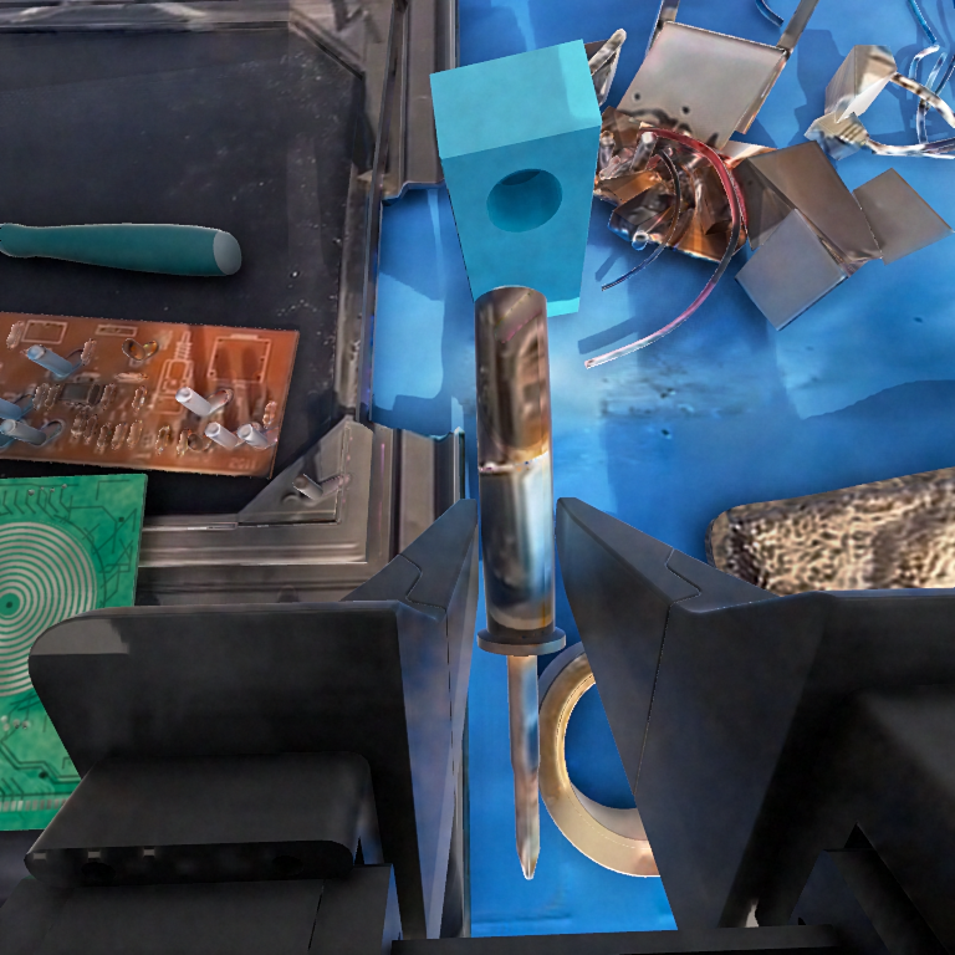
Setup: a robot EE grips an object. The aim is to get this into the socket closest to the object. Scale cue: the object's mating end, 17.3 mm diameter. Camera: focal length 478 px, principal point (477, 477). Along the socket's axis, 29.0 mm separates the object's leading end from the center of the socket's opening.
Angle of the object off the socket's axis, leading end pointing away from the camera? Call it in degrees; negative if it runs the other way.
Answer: -10
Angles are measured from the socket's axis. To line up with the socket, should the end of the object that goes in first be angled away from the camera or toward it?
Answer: away
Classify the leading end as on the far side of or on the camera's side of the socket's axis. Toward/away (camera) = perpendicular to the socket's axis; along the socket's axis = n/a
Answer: Camera's side
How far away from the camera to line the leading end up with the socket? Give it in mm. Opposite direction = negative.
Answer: +3.4
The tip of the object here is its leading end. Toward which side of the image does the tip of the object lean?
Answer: Right
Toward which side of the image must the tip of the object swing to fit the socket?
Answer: Left
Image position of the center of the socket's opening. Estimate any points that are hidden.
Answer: (524, 202)
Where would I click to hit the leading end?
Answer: (509, 297)
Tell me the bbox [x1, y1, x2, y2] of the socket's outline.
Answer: [485, 168, 562, 232]
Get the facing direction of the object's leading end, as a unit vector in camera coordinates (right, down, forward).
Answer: [-0.03, -1.00, 0.07]
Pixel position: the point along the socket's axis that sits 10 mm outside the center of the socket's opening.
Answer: (529, 234)
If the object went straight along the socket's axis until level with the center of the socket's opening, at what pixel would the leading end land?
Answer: (494, 199)
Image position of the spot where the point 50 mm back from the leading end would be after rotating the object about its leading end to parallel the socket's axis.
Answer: (541, 502)
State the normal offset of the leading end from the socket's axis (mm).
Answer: 7.9 mm
